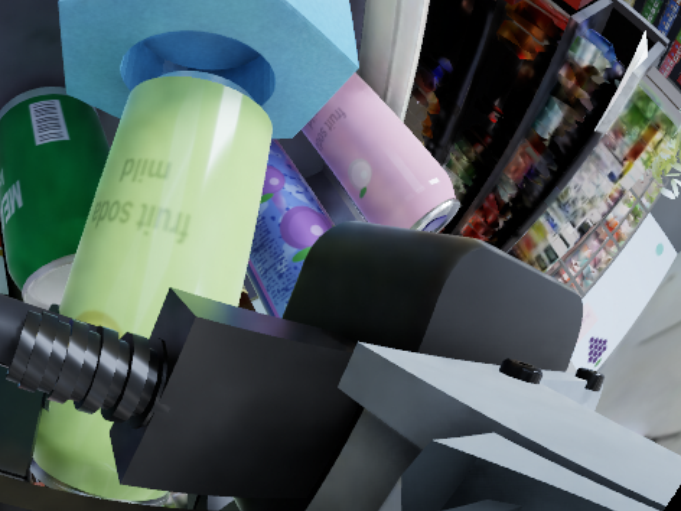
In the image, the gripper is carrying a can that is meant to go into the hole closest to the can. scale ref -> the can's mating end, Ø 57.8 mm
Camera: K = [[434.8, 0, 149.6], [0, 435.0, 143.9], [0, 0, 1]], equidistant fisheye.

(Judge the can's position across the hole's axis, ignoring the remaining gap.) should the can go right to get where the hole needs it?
no

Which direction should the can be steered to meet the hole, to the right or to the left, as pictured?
It should be steered to the left.

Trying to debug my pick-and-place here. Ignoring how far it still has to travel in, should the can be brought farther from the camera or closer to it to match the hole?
Closer

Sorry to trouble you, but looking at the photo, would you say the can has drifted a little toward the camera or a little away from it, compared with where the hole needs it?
away

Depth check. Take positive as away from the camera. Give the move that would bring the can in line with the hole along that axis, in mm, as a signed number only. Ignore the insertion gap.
-10.7

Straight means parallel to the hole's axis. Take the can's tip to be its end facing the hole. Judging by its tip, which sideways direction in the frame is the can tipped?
Right

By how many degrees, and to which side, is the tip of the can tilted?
6.6° to the right

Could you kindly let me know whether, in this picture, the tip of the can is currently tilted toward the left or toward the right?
The tip is tilted toward the right.
